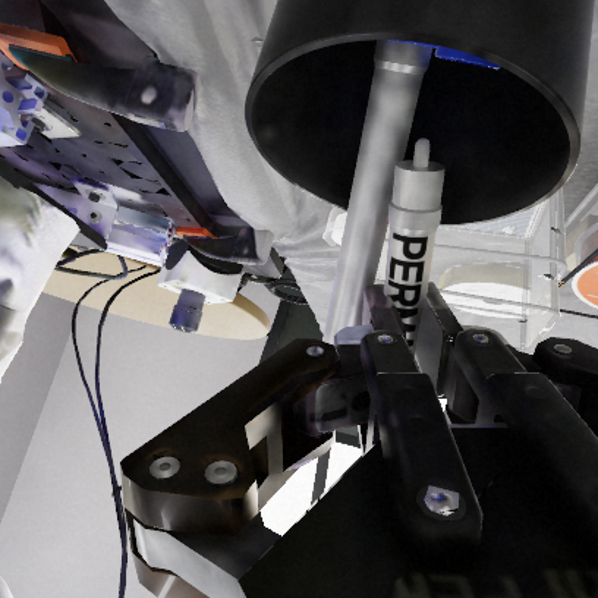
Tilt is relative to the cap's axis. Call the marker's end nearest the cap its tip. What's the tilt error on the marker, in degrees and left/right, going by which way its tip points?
9° left

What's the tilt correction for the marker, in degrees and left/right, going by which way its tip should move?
9° right

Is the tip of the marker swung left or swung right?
It's swung left.

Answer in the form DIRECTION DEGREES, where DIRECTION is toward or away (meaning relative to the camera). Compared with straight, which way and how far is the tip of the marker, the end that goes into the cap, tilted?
toward 5

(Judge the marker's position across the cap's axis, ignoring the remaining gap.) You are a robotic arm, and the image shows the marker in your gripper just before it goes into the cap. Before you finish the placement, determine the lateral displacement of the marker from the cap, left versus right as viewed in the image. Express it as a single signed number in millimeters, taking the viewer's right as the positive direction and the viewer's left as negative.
-5.4 mm

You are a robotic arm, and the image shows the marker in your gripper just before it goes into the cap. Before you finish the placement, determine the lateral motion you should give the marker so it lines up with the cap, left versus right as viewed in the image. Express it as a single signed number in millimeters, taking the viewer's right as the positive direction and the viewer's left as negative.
+5.4 mm

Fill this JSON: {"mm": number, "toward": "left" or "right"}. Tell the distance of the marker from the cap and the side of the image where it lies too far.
{"mm": 5.4, "toward": "left"}
